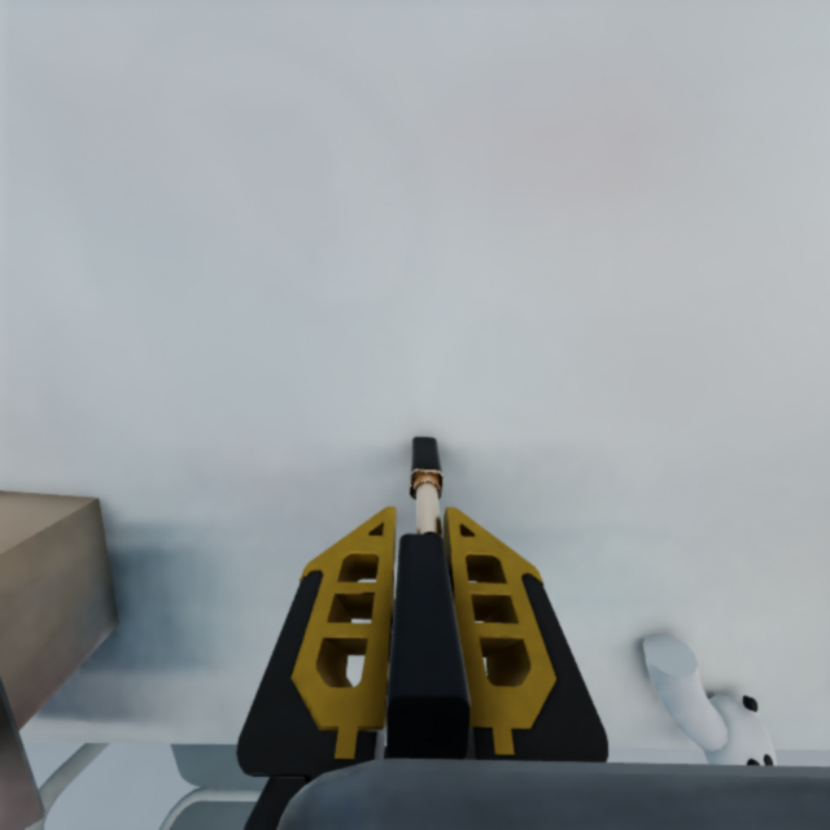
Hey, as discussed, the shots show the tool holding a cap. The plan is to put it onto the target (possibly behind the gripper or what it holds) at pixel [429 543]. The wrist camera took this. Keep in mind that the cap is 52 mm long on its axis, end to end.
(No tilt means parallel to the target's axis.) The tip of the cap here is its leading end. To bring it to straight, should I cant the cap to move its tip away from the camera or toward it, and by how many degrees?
Tip toward the camera, 7.8°
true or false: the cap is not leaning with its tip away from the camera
false
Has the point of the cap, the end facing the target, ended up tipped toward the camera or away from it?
Away from it
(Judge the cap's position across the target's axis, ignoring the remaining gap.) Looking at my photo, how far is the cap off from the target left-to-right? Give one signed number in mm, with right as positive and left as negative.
-3.2 mm
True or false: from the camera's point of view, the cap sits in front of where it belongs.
False
